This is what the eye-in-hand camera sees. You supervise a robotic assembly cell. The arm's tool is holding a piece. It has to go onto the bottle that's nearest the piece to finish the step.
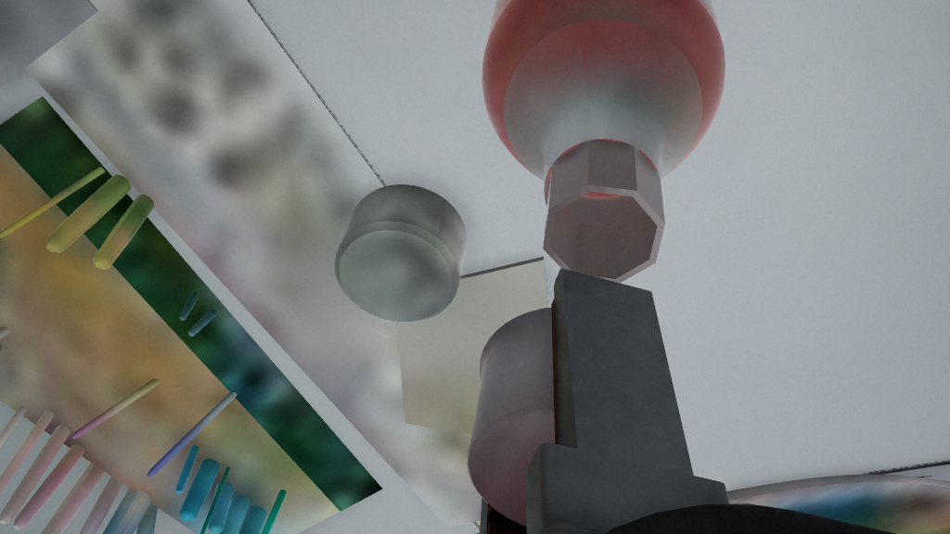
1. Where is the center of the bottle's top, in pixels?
[602, 236]

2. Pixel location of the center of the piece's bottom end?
[569, 376]

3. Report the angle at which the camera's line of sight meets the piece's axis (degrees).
44°

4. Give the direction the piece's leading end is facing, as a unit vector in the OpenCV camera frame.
[0.14, -0.59, 0.79]

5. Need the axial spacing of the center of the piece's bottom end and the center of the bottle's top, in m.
0.0324 m

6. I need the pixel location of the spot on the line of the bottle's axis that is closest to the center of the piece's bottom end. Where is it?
[602, 344]

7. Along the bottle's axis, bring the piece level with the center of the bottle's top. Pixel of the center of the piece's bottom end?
[574, 267]

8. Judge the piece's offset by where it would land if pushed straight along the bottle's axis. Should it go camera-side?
Yes.

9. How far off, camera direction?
7.6 mm too far from the camera.

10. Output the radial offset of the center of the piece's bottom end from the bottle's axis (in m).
0.0094 m
